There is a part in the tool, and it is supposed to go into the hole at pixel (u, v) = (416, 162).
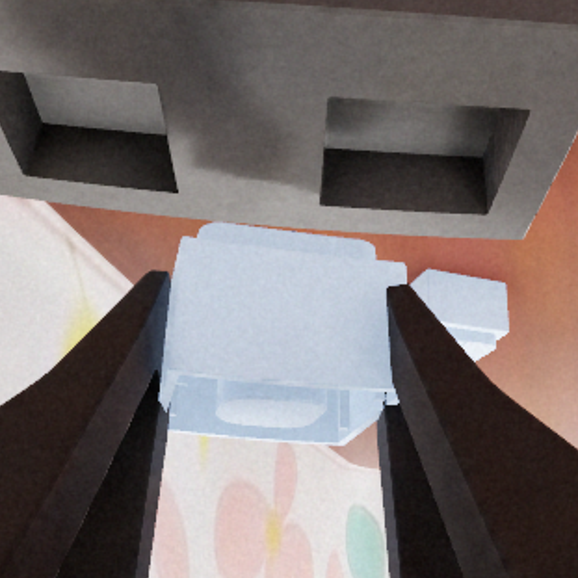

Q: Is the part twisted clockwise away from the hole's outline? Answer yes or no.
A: Yes

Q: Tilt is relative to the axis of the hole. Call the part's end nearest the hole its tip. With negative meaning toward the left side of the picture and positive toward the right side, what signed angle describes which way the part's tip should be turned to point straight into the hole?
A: +5°

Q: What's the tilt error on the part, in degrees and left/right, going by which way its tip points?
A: 5° left

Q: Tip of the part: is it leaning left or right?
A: Left.

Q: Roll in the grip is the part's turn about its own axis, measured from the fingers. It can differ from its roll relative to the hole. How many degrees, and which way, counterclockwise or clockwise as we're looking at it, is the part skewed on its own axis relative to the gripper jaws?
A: 13 degrees clockwise

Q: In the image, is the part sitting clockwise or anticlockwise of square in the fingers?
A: clockwise

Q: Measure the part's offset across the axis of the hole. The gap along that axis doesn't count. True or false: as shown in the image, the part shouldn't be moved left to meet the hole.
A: True

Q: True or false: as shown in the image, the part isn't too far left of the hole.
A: False

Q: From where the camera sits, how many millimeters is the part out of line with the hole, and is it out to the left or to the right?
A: 23 mm, to the left

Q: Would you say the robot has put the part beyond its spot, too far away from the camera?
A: No

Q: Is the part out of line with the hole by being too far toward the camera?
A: Yes

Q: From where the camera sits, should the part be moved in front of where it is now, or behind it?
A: behind
